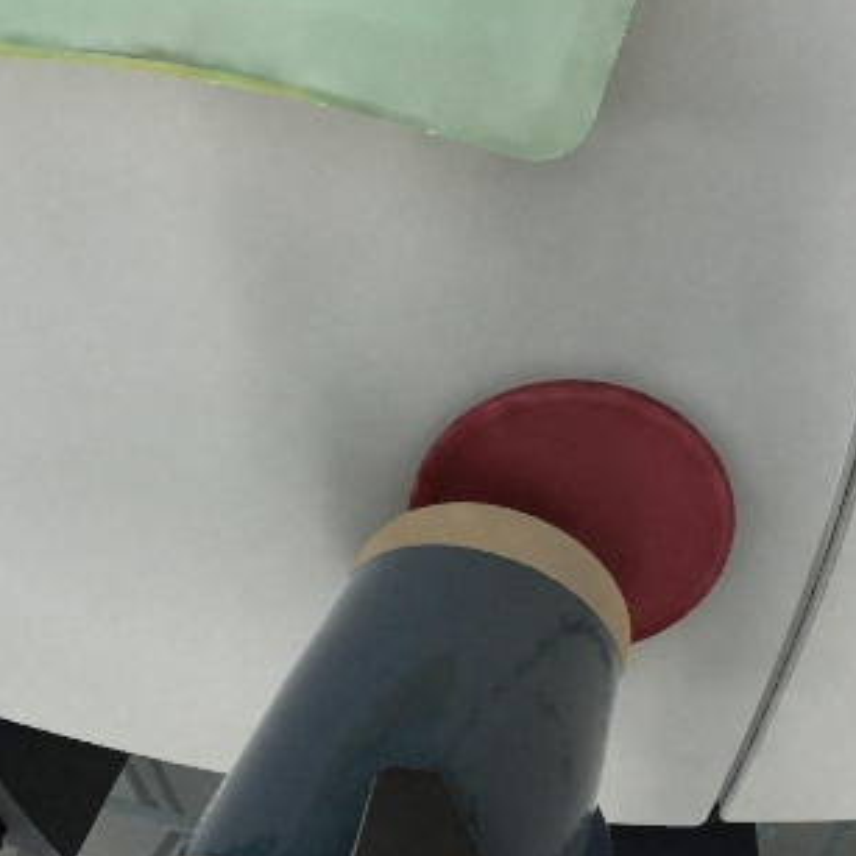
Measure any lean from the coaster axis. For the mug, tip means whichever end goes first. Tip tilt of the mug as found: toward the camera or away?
As found, the tip is tilted 4° toward the camera.
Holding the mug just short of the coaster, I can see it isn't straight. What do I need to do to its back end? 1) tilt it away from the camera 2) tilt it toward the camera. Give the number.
2
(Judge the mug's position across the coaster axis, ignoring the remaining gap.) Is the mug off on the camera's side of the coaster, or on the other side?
the other side
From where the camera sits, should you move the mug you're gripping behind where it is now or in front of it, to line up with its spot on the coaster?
In front
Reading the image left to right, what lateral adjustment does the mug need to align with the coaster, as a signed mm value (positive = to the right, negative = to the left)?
+19.5 mm
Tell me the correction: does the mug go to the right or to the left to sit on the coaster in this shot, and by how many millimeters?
To the right, 19.5 millimeters
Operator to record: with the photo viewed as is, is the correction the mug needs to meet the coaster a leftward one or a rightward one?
Rightward
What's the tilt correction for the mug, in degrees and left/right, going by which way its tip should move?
10° left
